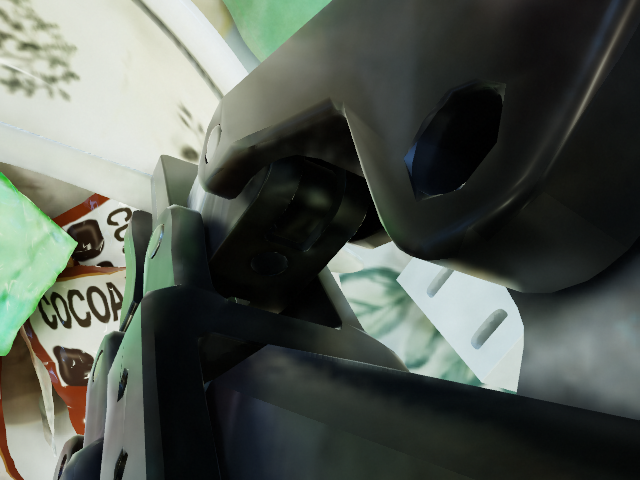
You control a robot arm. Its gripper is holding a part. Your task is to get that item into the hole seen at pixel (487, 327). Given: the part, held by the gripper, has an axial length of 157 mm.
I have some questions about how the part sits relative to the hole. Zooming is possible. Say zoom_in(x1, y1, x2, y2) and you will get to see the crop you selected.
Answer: zoom_in(330, 180, 580, 430)
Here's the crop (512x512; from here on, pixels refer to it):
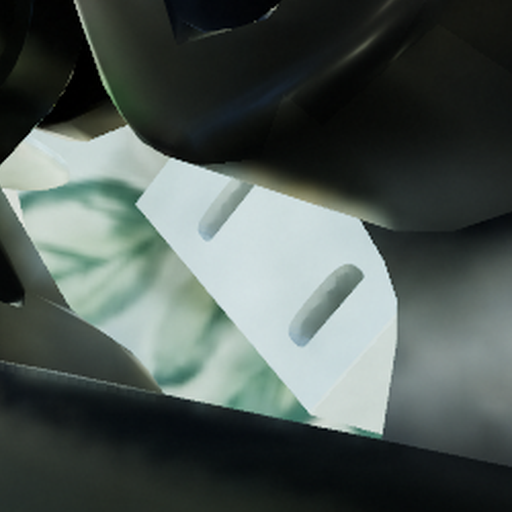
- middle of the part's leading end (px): [67, 179]
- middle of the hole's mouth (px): [323, 302]
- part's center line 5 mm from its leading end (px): [34, 167]
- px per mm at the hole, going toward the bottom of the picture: 6.7
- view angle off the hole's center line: 35°
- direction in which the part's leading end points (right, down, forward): [0.88, 0.32, 0.35]
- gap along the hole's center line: 48.4 mm
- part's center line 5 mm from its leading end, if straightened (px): [39, 167]
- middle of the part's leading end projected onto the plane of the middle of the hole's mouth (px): [285, 266]

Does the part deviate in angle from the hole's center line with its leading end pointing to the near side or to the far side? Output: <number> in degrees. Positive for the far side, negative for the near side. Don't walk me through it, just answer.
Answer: -15

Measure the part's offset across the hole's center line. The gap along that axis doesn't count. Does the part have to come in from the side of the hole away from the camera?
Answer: Yes

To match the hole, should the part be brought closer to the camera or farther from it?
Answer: Closer

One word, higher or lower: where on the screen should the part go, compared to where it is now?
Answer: lower
